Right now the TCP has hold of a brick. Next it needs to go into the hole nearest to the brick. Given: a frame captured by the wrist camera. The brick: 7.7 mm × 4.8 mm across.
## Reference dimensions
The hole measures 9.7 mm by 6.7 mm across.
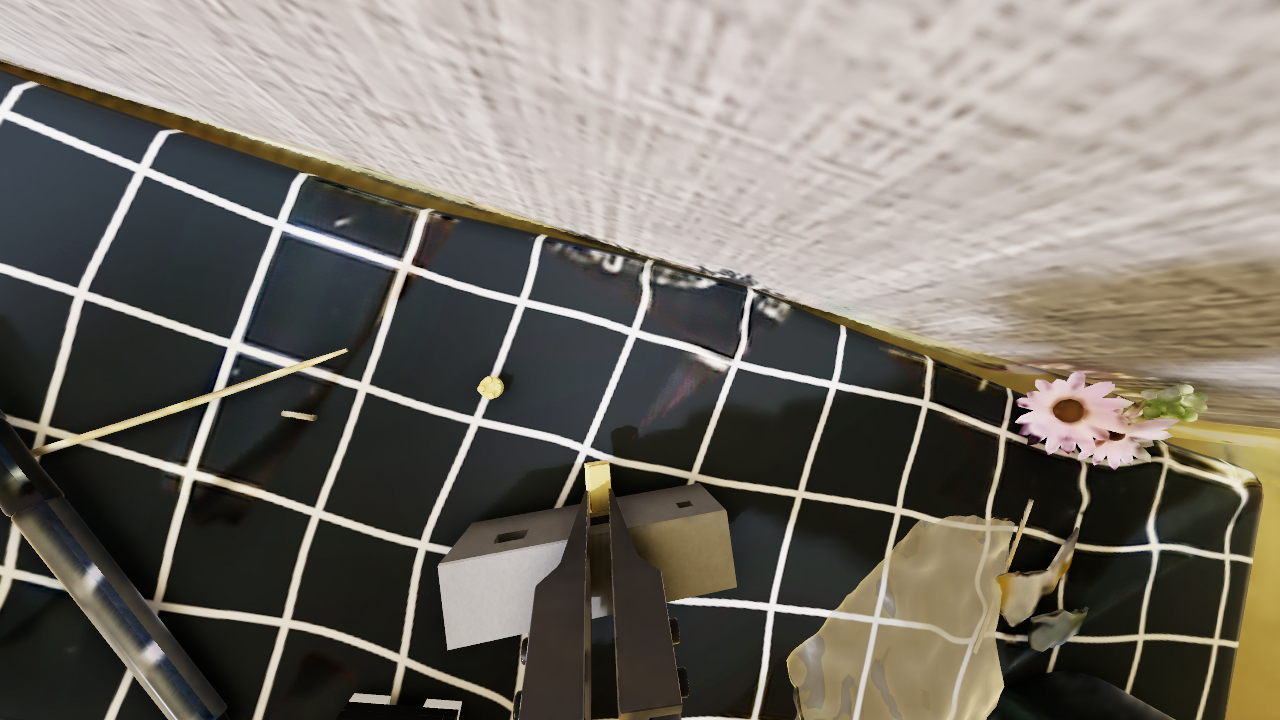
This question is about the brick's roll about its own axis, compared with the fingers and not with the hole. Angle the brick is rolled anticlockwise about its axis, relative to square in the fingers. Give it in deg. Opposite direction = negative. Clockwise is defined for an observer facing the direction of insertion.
16
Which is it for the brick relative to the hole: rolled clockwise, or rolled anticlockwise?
anticlockwise
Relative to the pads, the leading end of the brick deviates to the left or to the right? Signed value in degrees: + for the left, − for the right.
0
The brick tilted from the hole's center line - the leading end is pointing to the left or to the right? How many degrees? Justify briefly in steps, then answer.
Leading end at (600, 509)
10 mm back along its center line: (598, 479)
If it were straight, that would be at (596, 479)
The difference has a component of 2.0 px to the right
At about 3.04 px/mm, that's 2.0 / 3.04 = 0.7 mm
Its back end leans asin(0.7 / 10) = 4° that way, so its leading end points to the left
=> left, 4 degrees
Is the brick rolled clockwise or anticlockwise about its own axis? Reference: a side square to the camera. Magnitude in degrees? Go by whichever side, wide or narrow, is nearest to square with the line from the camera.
anticlockwise, 14 degrees
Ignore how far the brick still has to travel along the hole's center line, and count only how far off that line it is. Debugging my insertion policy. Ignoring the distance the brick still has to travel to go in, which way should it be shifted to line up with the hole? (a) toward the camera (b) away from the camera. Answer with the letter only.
a
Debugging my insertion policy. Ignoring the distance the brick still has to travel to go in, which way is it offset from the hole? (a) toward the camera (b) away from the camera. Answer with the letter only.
b
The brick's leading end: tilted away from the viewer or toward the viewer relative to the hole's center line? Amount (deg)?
toward, 1 degree
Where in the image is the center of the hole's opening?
(600, 519)
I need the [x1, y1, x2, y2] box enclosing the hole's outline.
[585, 513, 616, 527]
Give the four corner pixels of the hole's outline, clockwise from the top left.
(585, 518), (614, 513), (616, 521), (585, 527)
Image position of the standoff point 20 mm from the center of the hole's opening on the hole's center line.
(592, 457)
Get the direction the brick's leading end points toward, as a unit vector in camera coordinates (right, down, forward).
[0.07, 1.00, -0.05]
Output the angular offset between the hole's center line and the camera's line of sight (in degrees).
69 degrees
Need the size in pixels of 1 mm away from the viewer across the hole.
1.2
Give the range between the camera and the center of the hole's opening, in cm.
13.1 cm
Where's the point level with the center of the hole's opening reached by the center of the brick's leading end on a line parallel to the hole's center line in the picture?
(601, 515)
